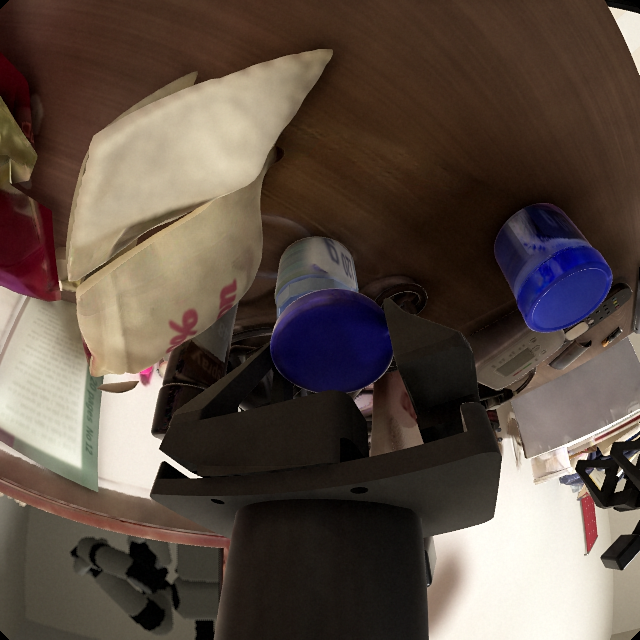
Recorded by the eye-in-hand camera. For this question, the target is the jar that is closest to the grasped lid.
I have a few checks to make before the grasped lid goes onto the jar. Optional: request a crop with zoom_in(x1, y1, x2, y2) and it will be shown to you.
zoom_in(220, 130, 480, 390)
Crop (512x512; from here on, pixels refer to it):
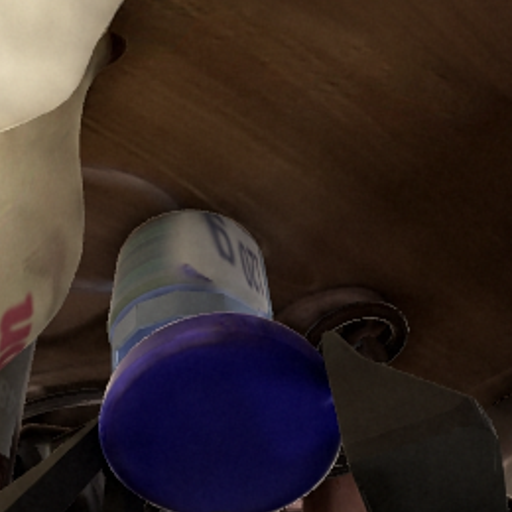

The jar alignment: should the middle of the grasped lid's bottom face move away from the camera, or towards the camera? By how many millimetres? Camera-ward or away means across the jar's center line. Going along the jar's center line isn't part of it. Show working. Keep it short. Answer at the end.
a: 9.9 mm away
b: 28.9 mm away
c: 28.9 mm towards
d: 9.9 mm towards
Leading end at [223, 409], jar at [191, 369]
Gap along the axis ≈ 34.8 mm
Pushed straight on, it lands at [219, 308]
Its miss has a component of 60.4 px towards the camera
Scale that way ≈ 2.09 px/mm
Offset = 60.4 / 2.09 = 28.9 mm
Answer: b

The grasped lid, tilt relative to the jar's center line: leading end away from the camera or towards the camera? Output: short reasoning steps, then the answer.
If it were straight, the grasped lid would be seen about 57° from end-on
It's seen about 38° from end-on
Its back end leans 57 - 38 = 19° towards the camera, so its leading end points away from the camera
Answer: away

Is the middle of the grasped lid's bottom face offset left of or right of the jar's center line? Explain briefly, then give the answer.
Leading end at [223, 409], jar at [191, 369]
Gap along the axis ≈ 34.8 mm
Pushed straight on, it lands at [219, 308]
Its miss has a component of 29.2 px right
Scale that way ≈ 3.25 px/mm
Offset = 29.2 / 3.25 = 9.0 mm
Answer: right

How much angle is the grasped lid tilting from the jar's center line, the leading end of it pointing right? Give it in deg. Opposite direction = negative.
+3

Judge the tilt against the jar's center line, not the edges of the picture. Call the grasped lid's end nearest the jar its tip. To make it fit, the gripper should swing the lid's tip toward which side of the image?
Left
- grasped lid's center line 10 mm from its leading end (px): [222, 434]
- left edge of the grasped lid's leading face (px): [110, 407]
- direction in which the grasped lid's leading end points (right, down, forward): [0.05, -0.57, 0.82]
